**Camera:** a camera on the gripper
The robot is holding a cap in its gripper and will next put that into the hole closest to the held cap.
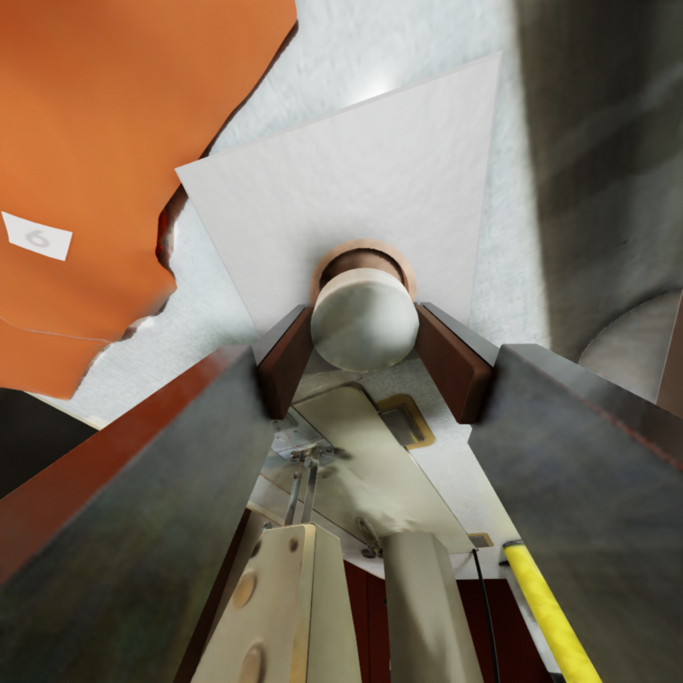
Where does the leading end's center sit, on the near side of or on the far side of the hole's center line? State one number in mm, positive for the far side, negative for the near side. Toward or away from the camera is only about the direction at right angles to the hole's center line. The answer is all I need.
+4.2
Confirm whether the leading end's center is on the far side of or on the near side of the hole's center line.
far side
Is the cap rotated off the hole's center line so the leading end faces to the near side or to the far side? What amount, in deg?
6° to the near side
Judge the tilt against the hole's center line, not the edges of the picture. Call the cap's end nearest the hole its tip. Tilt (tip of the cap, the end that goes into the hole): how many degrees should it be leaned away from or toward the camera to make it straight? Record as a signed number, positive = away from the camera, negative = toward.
6°
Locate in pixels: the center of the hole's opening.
(361, 297)
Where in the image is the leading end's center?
(362, 314)
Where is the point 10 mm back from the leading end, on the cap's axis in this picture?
(363, 327)
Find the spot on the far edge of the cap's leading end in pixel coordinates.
(365, 349)
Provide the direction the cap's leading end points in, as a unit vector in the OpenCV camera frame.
[0.04, -0.62, 0.78]
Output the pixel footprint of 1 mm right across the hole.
2.1
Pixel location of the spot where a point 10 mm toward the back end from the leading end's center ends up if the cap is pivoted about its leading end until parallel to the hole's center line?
(363, 325)
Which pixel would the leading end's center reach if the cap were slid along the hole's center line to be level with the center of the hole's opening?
(361, 306)
